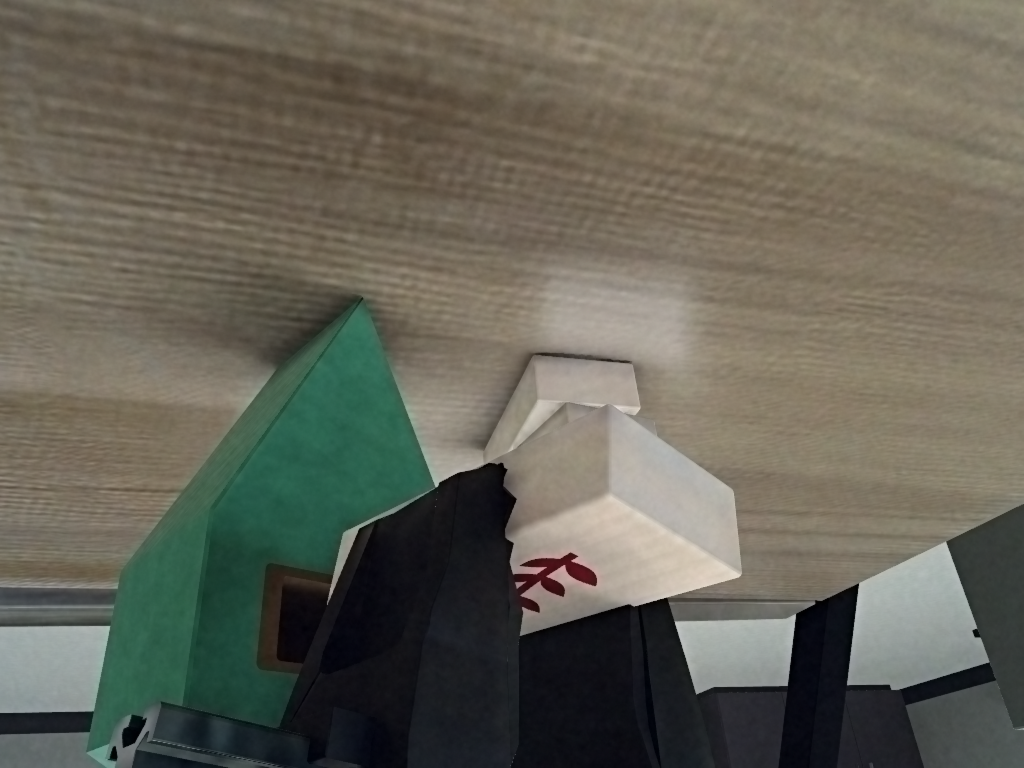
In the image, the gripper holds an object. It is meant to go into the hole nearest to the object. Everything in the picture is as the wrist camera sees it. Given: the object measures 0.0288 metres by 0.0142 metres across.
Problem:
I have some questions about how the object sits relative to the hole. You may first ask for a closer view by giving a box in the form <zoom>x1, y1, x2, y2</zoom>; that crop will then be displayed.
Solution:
<zoom>180, 178, 770, 768</zoom>
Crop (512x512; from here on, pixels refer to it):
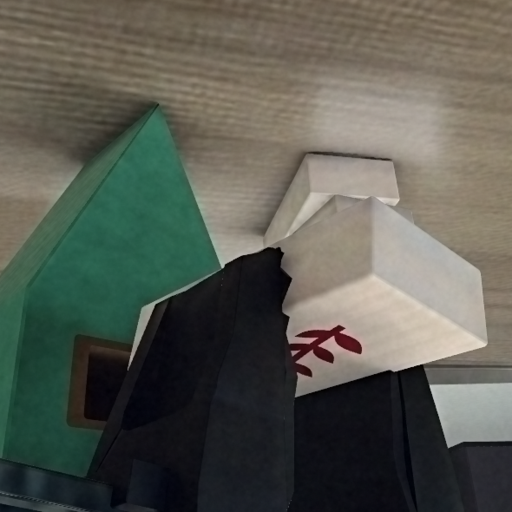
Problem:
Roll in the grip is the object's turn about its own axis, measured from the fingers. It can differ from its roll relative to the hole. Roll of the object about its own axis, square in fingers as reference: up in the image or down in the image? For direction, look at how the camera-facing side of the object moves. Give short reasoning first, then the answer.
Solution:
Across its leading end, its midline runs from [185, 396] to [196, 330]
Square in the fingers, that would run from [186, 396] to [195, 330]
So it's rolled about 2° up in the image
Answer: up
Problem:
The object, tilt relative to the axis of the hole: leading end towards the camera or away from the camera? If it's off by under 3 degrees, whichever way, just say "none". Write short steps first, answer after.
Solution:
If it were straight, the object would be seen about 39° from end-on
It's seen about 40° from end-on
Its tail end leans 40 - 39 = 1° away from the camera, so its leading end points towards the camera
Answer: none
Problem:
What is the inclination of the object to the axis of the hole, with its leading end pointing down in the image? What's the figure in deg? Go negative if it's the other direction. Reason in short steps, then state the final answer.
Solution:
Leading end at [191, 362]
50 mm back along its center line: [379, 292]
If it were straight, that would be at [375, 283]
The difference has a component of 9.2 px down in the image
At about 6.26 px/mm, that's 9.2 / 6.26 = 1.5 mm
Its tail end leans asin(1.5 / 50) = 2° that way, so its leading end points up in the image
Answer: -2
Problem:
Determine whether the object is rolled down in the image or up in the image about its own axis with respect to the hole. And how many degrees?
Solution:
up, 10 degrees
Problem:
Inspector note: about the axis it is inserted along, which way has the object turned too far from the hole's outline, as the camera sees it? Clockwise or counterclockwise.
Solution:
clockwise
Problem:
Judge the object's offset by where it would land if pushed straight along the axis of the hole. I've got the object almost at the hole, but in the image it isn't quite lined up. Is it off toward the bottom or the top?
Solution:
top
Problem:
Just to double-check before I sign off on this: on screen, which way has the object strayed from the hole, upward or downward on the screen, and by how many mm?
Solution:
Upward, 1.9 mm
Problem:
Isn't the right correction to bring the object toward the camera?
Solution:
Yes
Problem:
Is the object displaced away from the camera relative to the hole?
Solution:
Yes
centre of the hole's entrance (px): [148, 390]
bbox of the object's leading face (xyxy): [125, 305, 246, 416]
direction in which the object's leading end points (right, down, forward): [-0.70, 0.39, 0.60]
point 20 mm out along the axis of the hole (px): [205, 366]
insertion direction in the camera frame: [-0.68, 0.42, 0.60]
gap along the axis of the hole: 14.1 mm
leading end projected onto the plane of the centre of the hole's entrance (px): [152, 379]
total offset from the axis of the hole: 2.7 mm
